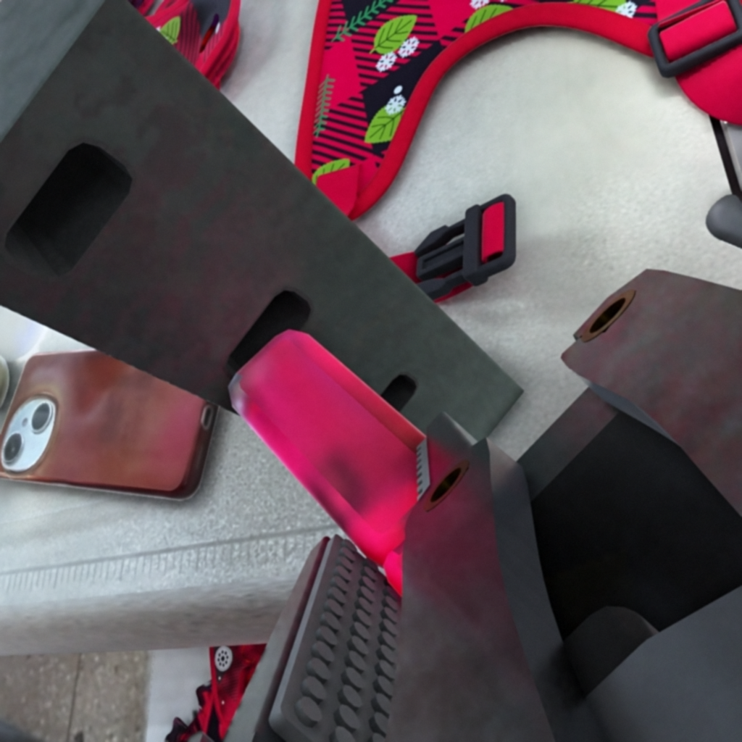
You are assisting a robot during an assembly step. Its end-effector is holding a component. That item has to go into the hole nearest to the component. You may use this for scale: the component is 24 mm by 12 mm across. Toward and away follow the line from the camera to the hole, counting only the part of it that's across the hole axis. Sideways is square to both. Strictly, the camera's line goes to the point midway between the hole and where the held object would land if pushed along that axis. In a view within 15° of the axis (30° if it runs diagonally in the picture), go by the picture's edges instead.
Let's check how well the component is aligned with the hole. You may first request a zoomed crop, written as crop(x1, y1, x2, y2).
crop(120, 190, 490, 560)
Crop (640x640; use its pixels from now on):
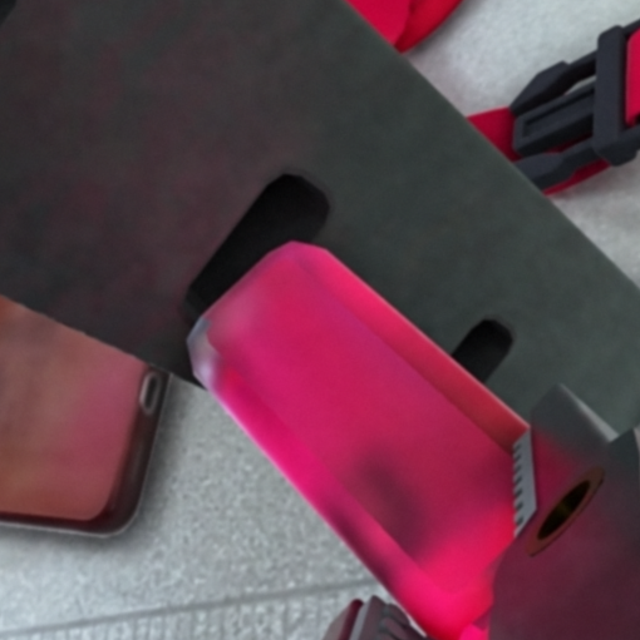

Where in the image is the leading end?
(248, 300)

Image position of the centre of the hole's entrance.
(258, 255)

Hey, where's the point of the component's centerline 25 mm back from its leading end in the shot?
(351, 401)

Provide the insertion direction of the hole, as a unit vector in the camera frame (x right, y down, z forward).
[-0.60, -0.50, 0.62]

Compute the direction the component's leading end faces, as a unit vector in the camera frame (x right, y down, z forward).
[-0.60, -0.51, 0.61]

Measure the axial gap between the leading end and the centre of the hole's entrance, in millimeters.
5.5

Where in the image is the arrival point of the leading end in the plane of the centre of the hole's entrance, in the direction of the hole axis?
(228, 280)

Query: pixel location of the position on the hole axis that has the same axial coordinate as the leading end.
(278, 274)

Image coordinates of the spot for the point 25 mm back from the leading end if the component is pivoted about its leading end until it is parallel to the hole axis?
(349, 400)

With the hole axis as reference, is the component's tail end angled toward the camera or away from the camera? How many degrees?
1° away

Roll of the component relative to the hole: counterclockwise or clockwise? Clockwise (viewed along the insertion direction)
clockwise

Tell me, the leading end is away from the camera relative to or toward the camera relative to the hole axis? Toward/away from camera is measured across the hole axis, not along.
toward

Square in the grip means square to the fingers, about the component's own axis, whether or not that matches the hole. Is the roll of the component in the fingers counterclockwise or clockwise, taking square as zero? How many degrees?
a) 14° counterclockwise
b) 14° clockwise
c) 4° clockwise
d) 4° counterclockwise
b

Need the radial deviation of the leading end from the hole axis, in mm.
5.5
